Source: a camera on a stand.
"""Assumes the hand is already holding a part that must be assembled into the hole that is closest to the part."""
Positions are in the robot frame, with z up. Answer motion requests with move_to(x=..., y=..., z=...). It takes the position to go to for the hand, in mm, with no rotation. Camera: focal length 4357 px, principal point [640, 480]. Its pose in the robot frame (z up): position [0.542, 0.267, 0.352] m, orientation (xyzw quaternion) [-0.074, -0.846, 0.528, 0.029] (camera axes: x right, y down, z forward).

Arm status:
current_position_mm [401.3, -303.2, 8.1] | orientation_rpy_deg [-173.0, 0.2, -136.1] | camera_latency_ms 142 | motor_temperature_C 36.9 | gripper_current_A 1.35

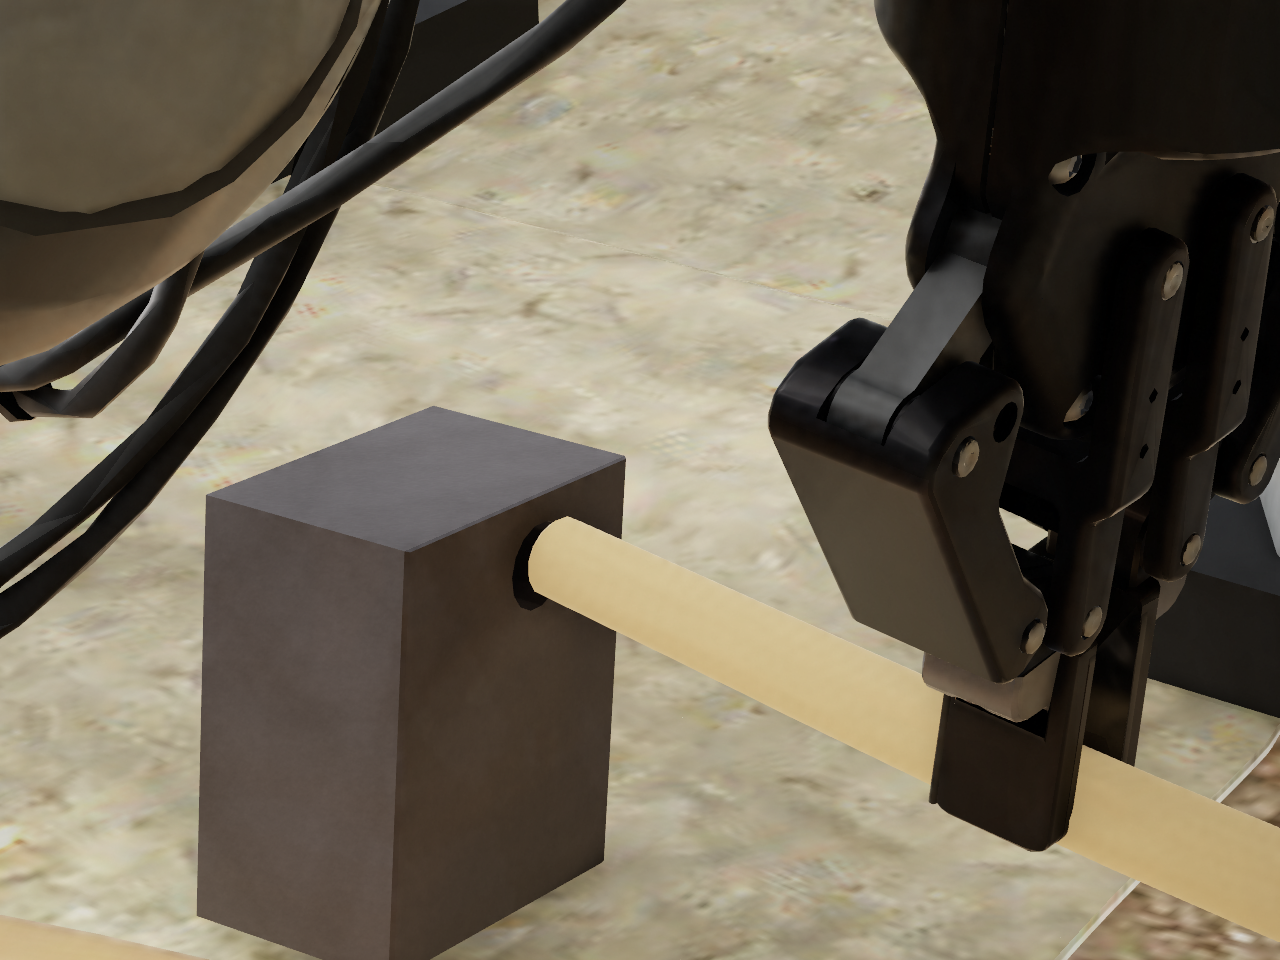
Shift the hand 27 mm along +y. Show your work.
Now at [401.3, -303.2, 8.1]
Move by [0.0, 27.0, 0.0]
x: 401.3 + 0.0 = 401.3
y: -303.2 + 27.0 = -276.2
z: 8.1 + 0.0 = 8.1
Answer: move_to(x=401.3, y=-276.2, z=8.1)

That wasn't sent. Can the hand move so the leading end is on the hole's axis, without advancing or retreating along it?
move_to(x=400.6, y=-303.9, z=4.6)
